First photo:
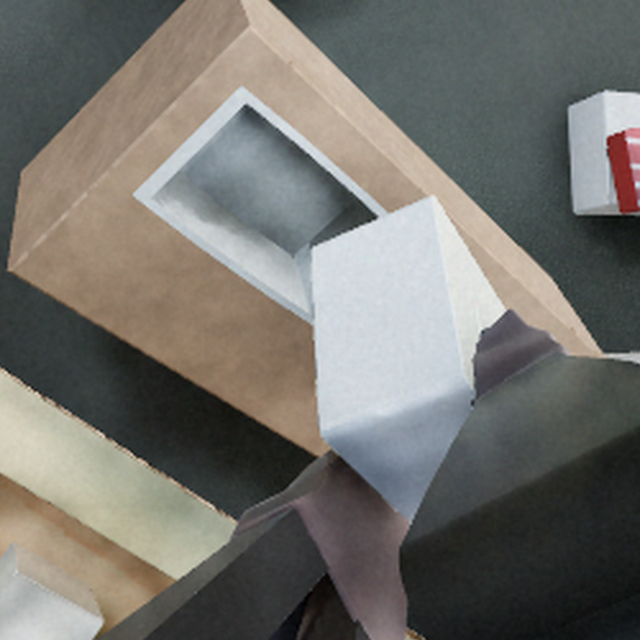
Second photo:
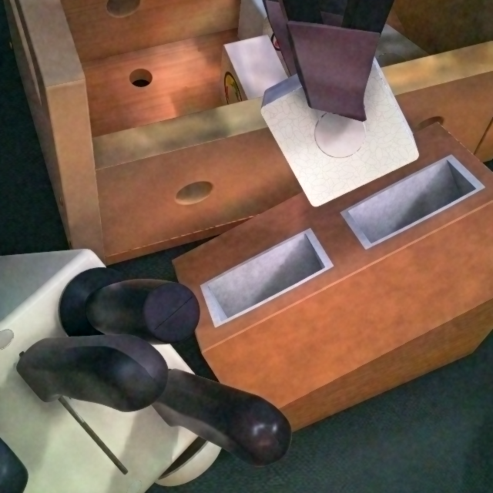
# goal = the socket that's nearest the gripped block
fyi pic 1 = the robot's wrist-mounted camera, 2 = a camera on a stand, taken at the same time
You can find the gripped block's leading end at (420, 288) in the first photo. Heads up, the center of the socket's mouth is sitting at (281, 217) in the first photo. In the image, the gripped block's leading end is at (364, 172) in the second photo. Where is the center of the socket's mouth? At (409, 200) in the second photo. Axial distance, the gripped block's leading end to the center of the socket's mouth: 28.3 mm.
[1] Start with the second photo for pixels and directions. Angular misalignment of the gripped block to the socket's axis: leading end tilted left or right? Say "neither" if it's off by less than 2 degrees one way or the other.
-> right
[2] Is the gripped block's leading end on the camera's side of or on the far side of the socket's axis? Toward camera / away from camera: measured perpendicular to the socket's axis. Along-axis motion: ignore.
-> camera's side
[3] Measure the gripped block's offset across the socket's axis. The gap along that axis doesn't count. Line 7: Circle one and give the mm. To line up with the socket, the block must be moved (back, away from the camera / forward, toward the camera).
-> Back, away from the camera, 16 mm
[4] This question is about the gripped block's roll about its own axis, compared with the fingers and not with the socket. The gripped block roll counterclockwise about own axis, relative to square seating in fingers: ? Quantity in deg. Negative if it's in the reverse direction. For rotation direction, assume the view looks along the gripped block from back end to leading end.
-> -8
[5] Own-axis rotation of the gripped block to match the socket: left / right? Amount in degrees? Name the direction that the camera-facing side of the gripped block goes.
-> 13 degrees right
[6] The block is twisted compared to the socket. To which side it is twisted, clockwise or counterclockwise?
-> Clockwise
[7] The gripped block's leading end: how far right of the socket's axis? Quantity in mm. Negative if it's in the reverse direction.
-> -11
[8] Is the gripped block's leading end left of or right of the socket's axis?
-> left
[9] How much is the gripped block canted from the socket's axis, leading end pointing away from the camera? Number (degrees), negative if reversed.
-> -13
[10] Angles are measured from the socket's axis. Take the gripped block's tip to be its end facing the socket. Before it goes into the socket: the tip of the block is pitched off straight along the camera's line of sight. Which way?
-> Toward the lens
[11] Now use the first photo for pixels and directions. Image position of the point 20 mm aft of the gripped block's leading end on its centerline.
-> (435, 380)
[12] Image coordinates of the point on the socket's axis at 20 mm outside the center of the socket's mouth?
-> (298, 275)
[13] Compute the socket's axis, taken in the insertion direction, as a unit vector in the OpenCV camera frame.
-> [-0.28, -0.57, 0.77]
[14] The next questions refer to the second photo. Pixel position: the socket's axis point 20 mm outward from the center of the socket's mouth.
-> (392, 155)
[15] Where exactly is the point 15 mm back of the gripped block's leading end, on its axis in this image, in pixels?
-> (344, 133)
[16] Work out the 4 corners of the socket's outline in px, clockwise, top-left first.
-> (347, 210), (446, 159), (477, 189), (371, 244)
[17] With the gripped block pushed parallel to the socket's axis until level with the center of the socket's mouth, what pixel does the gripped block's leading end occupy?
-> (391, 236)
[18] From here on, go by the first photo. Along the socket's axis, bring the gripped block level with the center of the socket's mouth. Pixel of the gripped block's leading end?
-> (381, 207)
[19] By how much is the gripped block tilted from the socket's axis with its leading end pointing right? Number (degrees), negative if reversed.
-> 11
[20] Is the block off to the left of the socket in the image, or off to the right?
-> It's off to the right.
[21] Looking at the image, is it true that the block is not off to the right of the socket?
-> No
